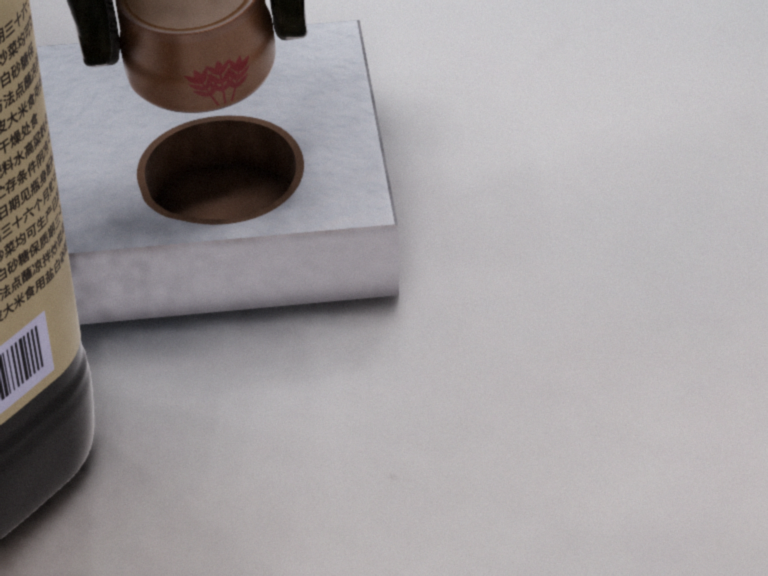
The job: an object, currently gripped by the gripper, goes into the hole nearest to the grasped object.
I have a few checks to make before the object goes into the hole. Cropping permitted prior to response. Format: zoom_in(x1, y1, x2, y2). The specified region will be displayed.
zoom_in(30, 0, 420, 390)
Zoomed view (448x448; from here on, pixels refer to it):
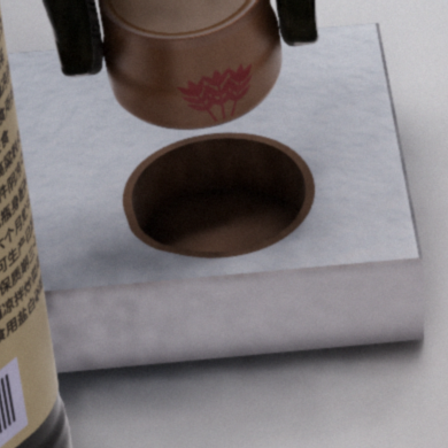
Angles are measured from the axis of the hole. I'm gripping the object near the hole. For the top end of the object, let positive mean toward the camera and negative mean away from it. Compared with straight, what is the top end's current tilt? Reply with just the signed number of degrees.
4
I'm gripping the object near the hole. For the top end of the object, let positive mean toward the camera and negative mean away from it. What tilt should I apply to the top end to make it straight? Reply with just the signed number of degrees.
-4
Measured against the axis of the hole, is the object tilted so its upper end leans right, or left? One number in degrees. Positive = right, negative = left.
-3
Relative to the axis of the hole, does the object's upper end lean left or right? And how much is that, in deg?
Left, 3°
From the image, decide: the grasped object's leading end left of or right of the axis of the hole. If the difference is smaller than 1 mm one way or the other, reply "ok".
Left
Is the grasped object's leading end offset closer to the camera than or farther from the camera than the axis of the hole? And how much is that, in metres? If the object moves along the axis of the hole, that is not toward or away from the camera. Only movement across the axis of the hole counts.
Farther, 0.005 m
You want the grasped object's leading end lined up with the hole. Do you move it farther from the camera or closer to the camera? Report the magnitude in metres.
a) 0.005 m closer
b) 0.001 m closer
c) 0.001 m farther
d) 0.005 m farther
a
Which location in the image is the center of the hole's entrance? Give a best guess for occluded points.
(217, 193)
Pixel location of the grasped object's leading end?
(196, 72)
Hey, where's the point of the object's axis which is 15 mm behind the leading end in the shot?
(186, 13)
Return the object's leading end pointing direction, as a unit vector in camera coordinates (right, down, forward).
[0.06, 0.66, 0.75]
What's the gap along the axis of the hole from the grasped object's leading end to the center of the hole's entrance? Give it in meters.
0.027 m
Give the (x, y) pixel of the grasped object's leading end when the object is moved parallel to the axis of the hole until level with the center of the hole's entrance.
(205, 178)
